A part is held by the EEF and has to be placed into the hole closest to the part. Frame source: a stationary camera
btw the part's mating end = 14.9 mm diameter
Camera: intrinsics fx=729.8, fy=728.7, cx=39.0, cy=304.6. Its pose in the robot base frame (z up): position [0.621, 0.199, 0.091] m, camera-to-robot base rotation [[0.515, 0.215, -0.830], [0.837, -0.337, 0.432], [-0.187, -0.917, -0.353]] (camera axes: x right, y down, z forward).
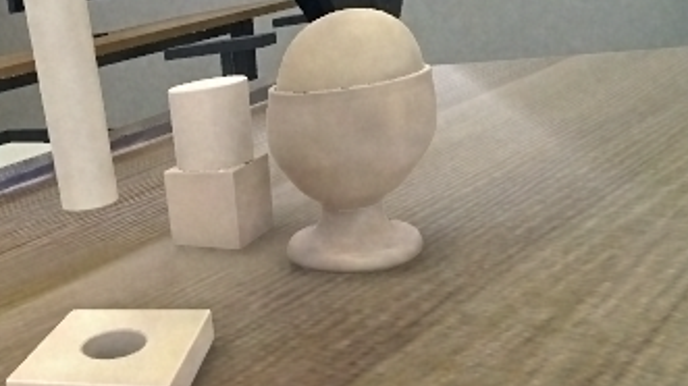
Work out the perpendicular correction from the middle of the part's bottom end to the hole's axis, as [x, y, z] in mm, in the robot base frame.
[9.5, -6.2, 0.0]
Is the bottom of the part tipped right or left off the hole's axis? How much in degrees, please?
Right, 0.5°
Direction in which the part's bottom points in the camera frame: [0.20, 0.92, 0.34]
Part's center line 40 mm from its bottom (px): (62, 45)
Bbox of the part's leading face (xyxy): [62, 195, 118, 211]
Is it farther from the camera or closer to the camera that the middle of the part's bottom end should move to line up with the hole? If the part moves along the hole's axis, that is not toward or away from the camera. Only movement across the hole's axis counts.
Closer
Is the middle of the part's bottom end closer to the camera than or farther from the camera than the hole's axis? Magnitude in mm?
Farther, 11.4 mm
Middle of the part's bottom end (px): (90, 203)
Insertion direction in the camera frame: [0.19, 0.92, 0.35]
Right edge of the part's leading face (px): (118, 198)
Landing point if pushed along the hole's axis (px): (111, 326)
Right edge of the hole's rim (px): (146, 338)
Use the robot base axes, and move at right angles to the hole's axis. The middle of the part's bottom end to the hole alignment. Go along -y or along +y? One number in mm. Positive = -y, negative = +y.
6.2
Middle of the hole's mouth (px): (114, 343)
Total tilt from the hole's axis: 1.1°
